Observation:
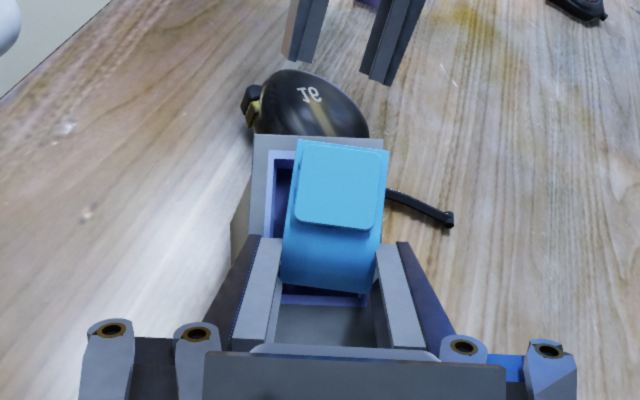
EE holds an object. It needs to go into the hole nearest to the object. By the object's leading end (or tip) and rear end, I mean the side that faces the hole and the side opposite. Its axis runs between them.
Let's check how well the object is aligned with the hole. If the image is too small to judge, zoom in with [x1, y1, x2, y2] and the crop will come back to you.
[190, 100, 480, 390]
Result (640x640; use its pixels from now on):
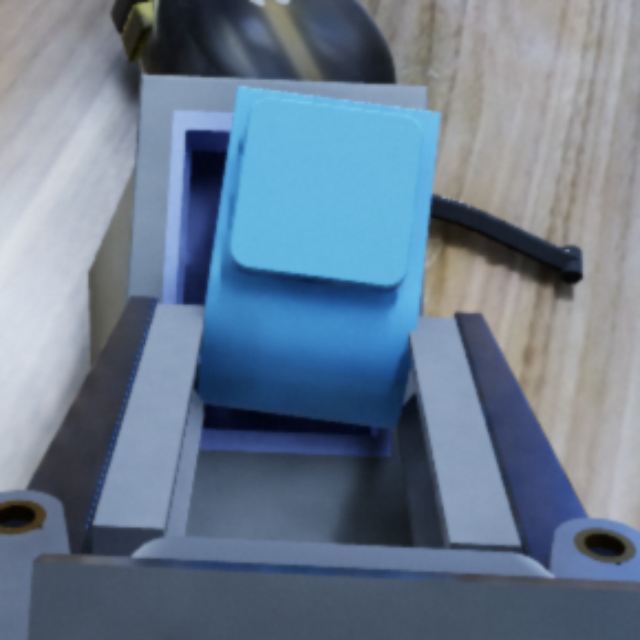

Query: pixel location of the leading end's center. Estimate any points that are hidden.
(315, 271)

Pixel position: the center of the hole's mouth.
(279, 279)

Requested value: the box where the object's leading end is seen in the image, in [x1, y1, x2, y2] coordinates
[199, 122, 425, 429]

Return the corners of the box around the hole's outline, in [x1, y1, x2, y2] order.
[168, 129, 385, 436]

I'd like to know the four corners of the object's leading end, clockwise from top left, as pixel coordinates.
(240, 122), (425, 146), (394, 429), (199, 403)

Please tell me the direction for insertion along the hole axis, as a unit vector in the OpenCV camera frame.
[-0.01, 0.19, 0.98]

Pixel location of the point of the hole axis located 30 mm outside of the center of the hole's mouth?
(279, 247)

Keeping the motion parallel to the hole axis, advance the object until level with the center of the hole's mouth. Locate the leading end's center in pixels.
(315, 272)

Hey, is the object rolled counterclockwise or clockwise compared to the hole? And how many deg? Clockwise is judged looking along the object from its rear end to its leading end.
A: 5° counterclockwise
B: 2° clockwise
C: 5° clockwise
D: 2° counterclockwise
C

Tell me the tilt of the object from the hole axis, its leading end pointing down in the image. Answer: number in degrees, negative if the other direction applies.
1

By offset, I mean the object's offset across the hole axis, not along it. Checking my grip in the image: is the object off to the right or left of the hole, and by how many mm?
Right, 5.9 mm

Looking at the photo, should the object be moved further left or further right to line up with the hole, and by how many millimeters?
Further left, 5.9 mm

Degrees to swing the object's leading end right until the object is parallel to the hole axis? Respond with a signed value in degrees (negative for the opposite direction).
0

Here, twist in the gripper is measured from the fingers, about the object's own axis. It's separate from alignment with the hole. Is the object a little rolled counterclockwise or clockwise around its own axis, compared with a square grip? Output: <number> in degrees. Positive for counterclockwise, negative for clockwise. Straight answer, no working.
-5

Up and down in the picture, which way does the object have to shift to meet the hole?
Down

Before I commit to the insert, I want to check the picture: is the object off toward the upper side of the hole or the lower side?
It's off toward the upper side in the picture.
